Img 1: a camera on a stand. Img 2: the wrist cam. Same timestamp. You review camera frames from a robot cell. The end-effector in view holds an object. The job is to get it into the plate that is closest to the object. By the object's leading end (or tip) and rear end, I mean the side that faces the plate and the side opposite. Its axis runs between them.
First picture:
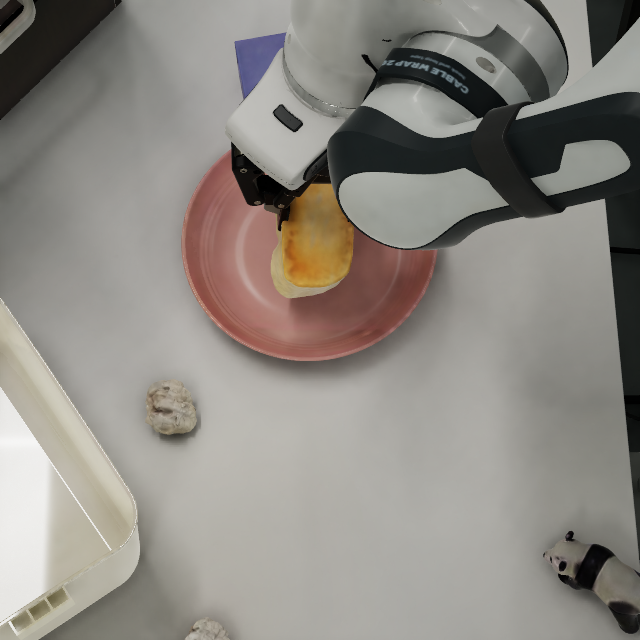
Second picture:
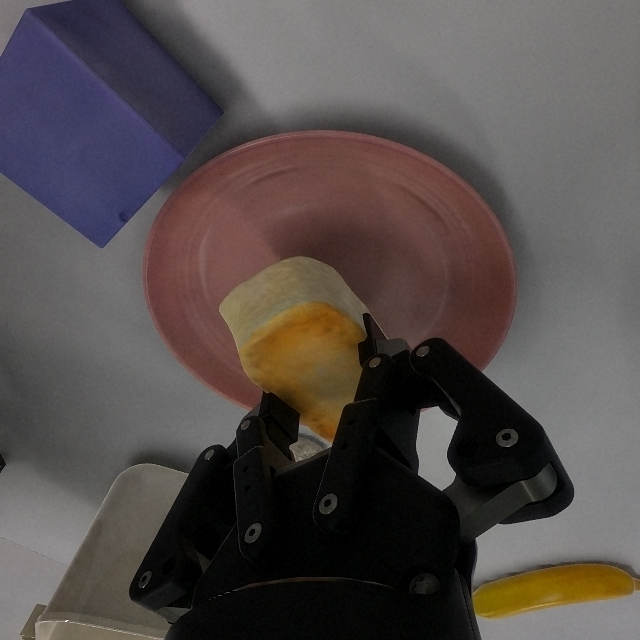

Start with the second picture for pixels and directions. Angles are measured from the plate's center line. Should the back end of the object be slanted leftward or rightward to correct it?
It should be slanted leftward.
